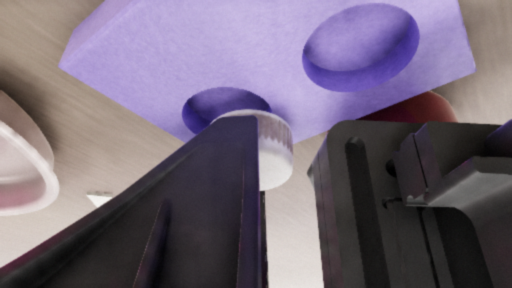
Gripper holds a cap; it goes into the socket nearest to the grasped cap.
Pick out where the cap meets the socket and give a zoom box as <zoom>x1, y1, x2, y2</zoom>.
<zoom>100, 0, 340, 240</zoom>
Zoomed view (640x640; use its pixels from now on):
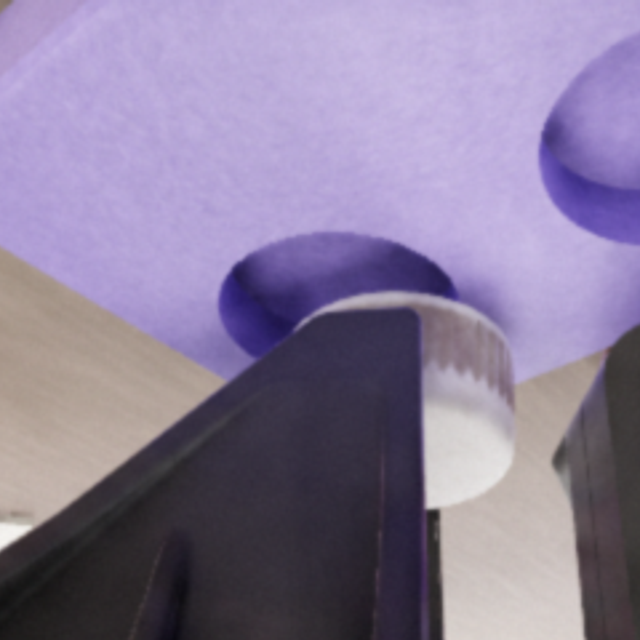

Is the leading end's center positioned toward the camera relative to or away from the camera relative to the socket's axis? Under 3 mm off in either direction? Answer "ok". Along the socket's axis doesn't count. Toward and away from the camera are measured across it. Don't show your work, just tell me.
away

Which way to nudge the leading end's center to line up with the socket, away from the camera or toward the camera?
toward

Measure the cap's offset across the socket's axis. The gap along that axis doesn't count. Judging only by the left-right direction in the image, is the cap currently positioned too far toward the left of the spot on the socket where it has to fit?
No
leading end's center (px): [398, 363]
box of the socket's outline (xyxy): [218, 232, 461, 382]
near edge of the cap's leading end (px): [403, 290]
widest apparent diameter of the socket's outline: 243 px
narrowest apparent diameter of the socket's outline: 149 px
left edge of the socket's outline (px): [219, 313]
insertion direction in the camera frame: [-0.01, -0.83, 0.55]
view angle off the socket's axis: 52 deg
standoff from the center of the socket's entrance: 2.3 mm
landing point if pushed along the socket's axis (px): [398, 349]
